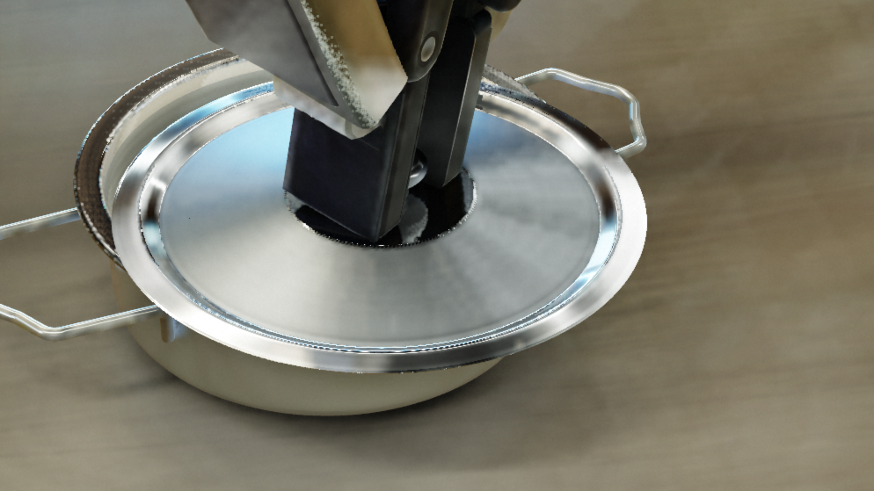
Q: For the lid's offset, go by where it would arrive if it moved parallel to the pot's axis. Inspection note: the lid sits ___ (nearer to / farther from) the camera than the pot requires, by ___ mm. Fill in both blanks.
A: Nearer to, 23.4 mm
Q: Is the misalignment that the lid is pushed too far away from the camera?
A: No
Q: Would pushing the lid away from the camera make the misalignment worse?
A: No
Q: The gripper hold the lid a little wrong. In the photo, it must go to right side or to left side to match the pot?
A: Left side
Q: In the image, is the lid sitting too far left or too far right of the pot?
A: Right
